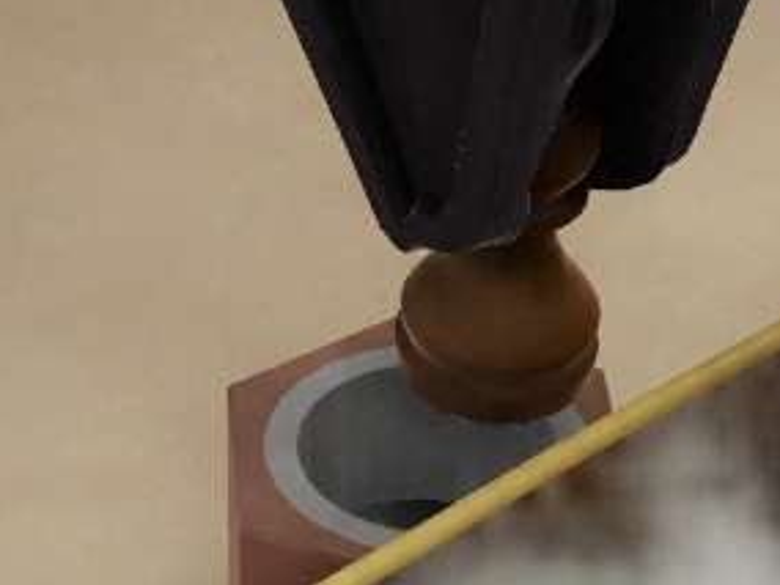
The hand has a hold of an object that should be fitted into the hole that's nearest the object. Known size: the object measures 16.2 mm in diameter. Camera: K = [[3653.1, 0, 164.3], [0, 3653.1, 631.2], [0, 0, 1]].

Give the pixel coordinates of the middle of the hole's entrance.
(427, 445)
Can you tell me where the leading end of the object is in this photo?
(492, 366)
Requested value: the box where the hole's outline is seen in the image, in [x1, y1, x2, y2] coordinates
[296, 364, 558, 531]
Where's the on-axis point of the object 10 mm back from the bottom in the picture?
(504, 270)
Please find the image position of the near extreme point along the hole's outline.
(422, 531)
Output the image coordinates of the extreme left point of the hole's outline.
(296, 440)
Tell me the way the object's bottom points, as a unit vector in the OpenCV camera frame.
[-0.03, 0.71, 0.71]
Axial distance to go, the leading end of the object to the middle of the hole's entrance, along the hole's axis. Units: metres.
0.0038 m
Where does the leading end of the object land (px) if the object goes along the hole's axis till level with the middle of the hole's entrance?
(490, 403)
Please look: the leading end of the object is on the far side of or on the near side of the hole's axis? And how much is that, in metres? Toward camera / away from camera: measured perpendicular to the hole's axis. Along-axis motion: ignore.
Far side, 0.0057 m
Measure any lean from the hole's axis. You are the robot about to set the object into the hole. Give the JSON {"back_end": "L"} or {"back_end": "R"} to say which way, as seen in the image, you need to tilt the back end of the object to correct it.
{"back_end": "L"}
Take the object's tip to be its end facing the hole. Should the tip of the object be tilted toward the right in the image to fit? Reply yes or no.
yes
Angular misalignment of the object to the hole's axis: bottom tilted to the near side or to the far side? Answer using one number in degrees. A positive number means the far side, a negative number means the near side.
2
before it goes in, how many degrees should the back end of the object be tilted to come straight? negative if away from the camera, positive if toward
-2°
